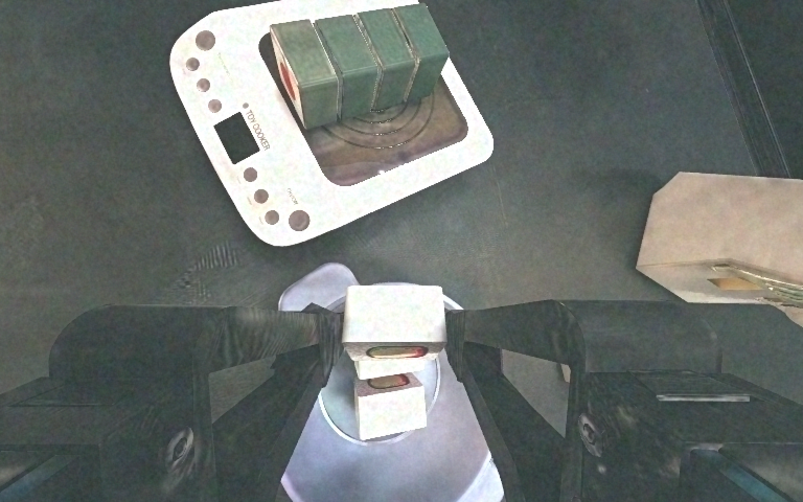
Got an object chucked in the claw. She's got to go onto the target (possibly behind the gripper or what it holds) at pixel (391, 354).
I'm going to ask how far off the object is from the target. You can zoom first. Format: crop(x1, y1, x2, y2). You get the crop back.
crop(280, 280, 500, 500)
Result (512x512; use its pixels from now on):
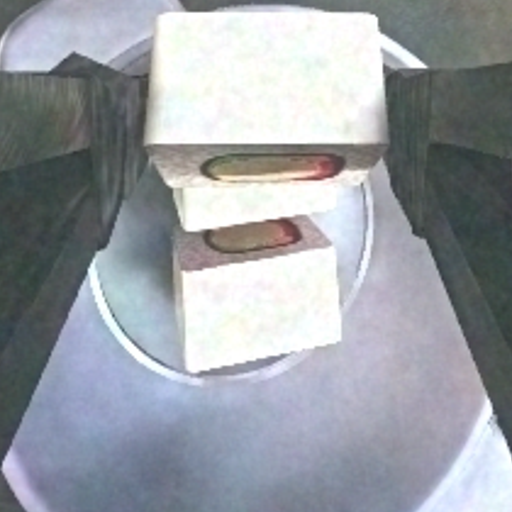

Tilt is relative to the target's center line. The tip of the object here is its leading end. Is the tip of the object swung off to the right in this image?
Yes.

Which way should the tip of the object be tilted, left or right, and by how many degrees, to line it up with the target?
Left, 11 degrees

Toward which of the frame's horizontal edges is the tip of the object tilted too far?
Toward the bottom edge

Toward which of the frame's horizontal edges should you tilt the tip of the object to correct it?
Toward the top edge

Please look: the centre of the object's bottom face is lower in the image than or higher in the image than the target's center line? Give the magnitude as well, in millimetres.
lower, 2.3 mm

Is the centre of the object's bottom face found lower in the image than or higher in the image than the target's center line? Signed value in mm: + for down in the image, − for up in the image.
2.3

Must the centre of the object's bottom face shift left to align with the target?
no
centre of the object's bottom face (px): [264, 196]
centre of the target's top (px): [259, 174]
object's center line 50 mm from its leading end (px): [271, 143]
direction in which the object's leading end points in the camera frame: [-0.04, 0.52, 0.85]
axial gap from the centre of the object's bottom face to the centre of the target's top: 11.4 mm
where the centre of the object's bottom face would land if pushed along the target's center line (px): [254, 184]
